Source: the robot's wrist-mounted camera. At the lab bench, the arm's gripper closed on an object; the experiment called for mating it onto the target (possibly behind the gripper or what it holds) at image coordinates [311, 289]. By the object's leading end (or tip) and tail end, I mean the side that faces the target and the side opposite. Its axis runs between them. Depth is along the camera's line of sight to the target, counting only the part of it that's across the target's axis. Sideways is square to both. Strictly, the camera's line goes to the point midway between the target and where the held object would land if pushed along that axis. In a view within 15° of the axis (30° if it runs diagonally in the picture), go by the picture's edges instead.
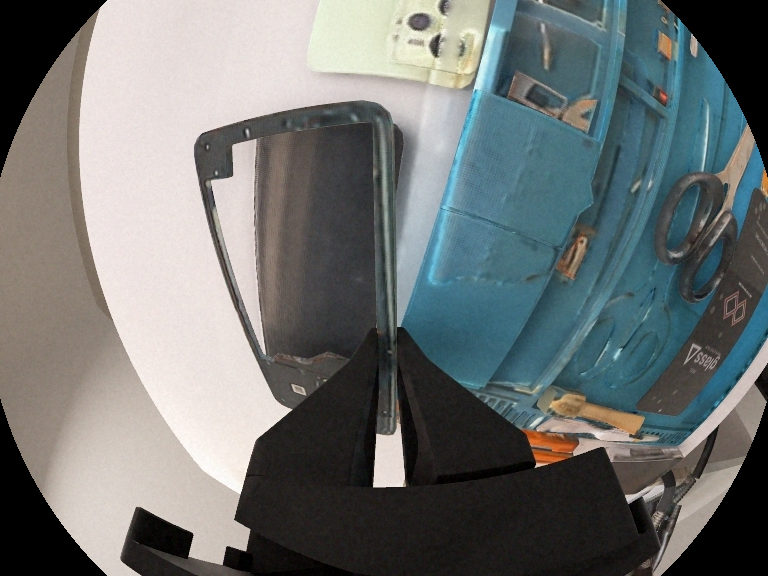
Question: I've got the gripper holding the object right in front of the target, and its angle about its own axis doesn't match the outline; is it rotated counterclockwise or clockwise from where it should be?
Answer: It's rotated 10° counterclockwise from where it should be.
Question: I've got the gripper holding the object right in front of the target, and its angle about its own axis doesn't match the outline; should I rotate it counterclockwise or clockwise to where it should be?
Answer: Rotate it 10° clockwise.
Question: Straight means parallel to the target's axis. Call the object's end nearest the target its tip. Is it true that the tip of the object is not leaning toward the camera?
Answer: No
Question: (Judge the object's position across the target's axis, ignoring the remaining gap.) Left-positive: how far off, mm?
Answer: -6 mm
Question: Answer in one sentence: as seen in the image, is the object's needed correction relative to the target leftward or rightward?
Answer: Its needed correction is leftward.
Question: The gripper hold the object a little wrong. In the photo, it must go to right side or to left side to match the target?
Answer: Left side
